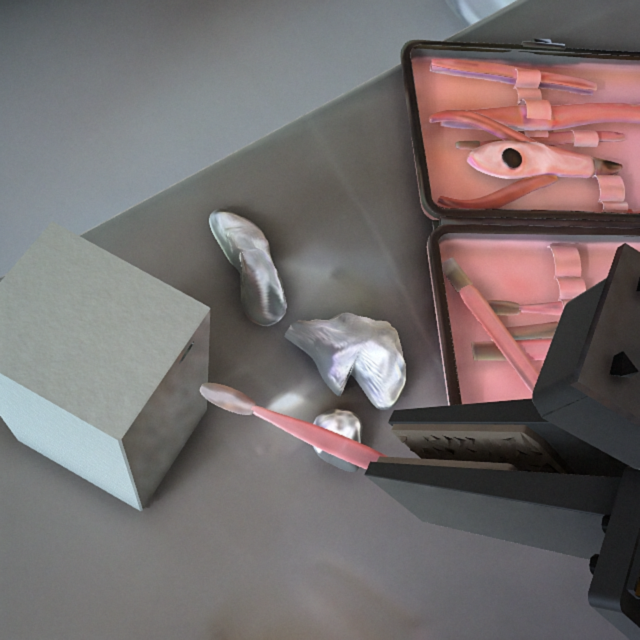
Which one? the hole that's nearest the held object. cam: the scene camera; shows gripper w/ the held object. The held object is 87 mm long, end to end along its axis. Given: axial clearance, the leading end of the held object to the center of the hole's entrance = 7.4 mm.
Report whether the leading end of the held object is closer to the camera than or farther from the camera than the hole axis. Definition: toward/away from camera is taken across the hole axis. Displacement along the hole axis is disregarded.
Farther
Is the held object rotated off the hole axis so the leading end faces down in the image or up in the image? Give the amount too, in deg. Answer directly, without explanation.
6 degrees down
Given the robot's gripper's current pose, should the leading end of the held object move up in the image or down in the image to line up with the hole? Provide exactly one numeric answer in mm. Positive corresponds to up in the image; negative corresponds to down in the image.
6.5
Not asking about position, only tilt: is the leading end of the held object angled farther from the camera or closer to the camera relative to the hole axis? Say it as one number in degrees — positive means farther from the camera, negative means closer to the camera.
-3
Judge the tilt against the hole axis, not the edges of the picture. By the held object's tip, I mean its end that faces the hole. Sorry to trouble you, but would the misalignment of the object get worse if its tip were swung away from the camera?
No
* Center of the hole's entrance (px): (186, 352)
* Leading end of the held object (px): (200, 387)
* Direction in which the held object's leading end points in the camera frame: [-0.92, -0.38, 0.01]
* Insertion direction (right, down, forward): [-0.88, -0.47, 0.09]
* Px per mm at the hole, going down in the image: 3.6
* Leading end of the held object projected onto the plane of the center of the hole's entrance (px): (178, 374)
